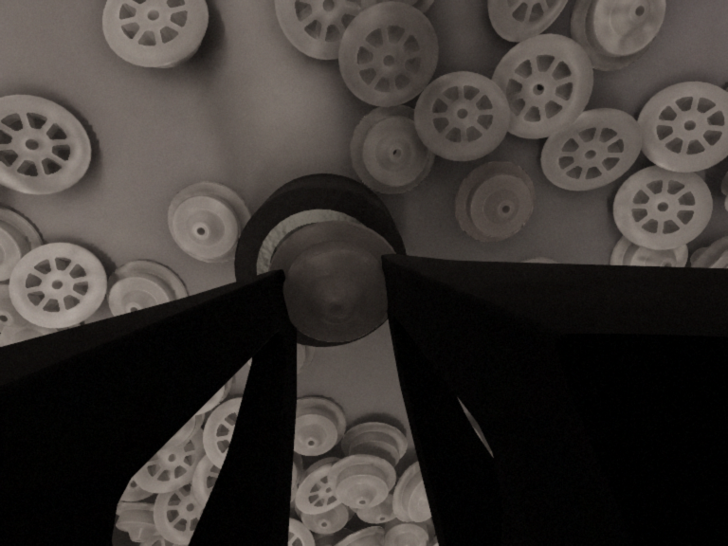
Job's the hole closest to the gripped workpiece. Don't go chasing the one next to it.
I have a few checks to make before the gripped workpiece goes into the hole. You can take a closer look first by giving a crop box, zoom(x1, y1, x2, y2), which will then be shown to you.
zoom(170, 90, 510, 430)
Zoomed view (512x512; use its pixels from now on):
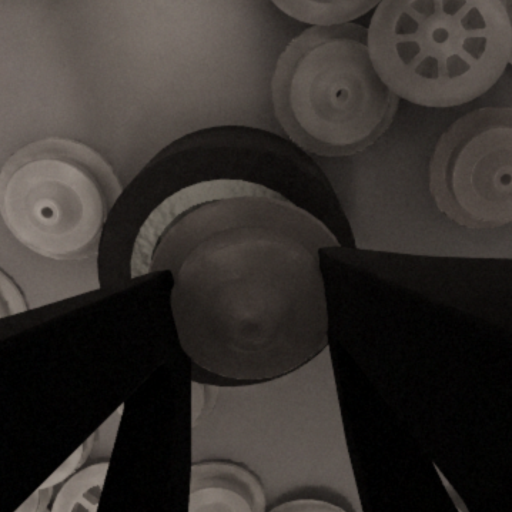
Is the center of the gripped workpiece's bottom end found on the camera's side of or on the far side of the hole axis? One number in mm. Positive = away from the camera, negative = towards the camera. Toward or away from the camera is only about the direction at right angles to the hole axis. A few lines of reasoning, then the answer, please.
Leading end at (250, 288), hole at (229, 275)
Gap along the axis ≈ 33.9 mm
Pushed straight in, it lands at (253, 221)
Its miss has a component of 55.5 px towards the camera
Scale that way ≈ 4.84 px/mm
Offset = 55.5 / 4.84 = 11.5 mm
=> -11.5
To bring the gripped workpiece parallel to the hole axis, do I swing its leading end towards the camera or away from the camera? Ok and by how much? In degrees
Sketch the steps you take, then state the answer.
Leading end at (250, 288)
10 mm back along its center line: (251, 325)
If it were straight, that would be at (248, 318)
The difference has a component of 6.7 px away from the camera
At about 7.15 px/mm, that's 6.7 / 7.15 = 0.9 mm
Its tail end leans asin(0.9 / 10) = 5° that way, so its leading end points towards the camera
=> away, 5°
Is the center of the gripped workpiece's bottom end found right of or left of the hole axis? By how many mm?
right, 3.7 mm
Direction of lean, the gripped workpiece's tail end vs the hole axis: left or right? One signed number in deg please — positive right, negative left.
2
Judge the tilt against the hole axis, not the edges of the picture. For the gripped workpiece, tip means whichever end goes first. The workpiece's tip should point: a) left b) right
b
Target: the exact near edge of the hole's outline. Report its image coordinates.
(236, 199)
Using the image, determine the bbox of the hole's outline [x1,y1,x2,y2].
[150, 198, 307, 345]
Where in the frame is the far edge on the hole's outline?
(222, 345)
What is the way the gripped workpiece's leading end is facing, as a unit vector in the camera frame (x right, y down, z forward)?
[-0.07, -0.45, 0.89]
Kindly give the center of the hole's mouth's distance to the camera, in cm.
12.3 cm
